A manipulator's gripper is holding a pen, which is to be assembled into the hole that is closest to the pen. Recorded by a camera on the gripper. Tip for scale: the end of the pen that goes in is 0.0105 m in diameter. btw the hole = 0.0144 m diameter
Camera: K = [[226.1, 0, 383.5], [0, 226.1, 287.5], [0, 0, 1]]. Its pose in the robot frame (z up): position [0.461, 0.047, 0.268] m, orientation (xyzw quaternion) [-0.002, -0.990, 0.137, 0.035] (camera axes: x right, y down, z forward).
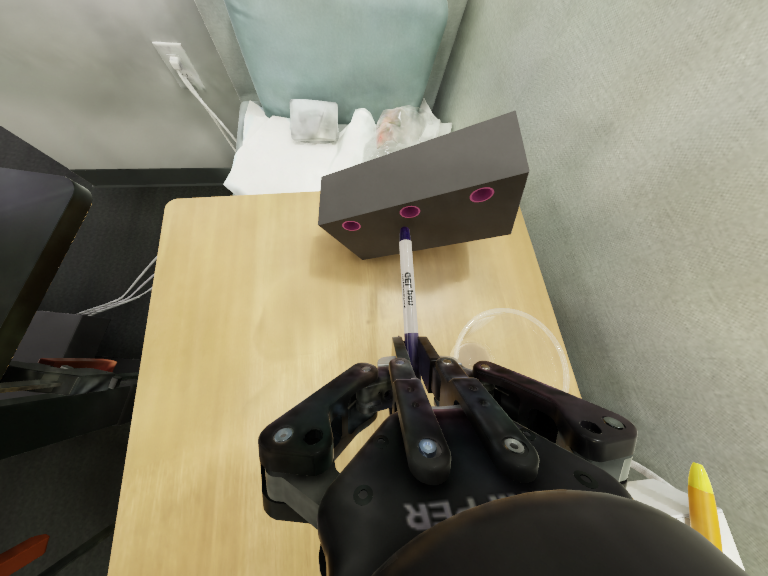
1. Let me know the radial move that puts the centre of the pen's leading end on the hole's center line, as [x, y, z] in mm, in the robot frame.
[-3.5, 0.0, 10.0]
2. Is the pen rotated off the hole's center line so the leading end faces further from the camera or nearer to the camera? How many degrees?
Further, 2 degrees
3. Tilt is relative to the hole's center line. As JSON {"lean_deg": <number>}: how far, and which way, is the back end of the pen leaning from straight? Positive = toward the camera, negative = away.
{"lean_deg": 2}
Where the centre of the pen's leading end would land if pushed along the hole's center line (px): [403, 218]
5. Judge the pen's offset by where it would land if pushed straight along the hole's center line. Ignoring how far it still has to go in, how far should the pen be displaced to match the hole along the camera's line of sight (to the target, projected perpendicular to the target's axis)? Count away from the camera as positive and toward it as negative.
-9.1 mm
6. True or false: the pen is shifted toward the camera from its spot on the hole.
False
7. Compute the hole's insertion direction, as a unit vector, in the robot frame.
[0.00, -1.00, 0.00]
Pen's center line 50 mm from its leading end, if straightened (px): [406, 282]
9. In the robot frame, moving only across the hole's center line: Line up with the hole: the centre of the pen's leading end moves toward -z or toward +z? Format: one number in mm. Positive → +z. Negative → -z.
10.0
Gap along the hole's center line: 8.9 mm
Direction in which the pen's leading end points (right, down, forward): [-0.02, -0.95, 0.30]
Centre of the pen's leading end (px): [404, 227]
